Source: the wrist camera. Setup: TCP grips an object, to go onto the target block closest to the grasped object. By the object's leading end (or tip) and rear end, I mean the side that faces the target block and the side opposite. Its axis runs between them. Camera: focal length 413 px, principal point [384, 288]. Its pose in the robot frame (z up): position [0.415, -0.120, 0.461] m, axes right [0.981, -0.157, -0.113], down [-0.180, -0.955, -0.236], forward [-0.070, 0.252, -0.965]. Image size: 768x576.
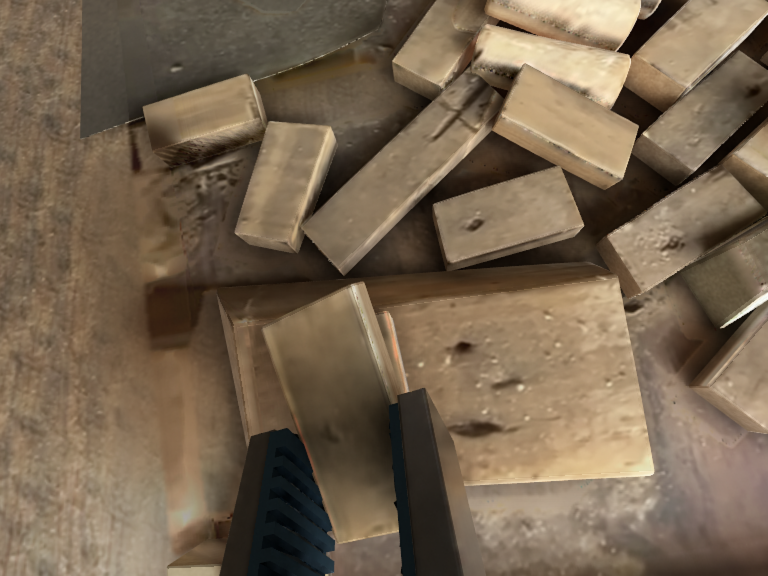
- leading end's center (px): [356, 399]
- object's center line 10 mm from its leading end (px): [345, 414]
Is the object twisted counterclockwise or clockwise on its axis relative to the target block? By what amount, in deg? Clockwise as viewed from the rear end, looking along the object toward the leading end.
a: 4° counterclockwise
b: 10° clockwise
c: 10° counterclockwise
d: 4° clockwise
a
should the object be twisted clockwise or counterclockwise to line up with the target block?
clockwise
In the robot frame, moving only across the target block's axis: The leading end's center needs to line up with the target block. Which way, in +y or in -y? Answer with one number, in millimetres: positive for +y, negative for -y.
0
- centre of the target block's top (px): [361, 397]
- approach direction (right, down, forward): [0.11, 0.24, 0.97]
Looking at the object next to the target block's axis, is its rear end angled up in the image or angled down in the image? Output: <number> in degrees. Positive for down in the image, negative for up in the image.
18
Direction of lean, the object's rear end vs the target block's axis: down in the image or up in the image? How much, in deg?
down, 18°
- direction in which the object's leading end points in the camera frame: [0.17, -0.07, 0.98]
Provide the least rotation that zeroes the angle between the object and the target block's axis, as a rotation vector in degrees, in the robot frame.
[-17, 7, 0]
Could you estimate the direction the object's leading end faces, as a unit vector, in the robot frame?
[0.11, 0.29, -0.95]
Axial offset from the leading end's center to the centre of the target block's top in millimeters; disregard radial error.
Hard to tell from nearly end-on: roughly 3 to 16 mm. A look from the side would settle it.
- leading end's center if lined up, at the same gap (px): [354, 398]
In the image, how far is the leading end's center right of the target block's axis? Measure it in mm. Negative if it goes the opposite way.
1
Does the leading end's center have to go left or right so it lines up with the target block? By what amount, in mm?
left, 1 mm
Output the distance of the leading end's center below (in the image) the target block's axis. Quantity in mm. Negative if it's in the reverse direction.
0
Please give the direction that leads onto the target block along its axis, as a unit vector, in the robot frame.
[0.00, 0.00, -1.00]
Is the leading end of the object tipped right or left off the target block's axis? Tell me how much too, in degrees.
right, 4°
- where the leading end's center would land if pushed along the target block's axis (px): [363, 398]
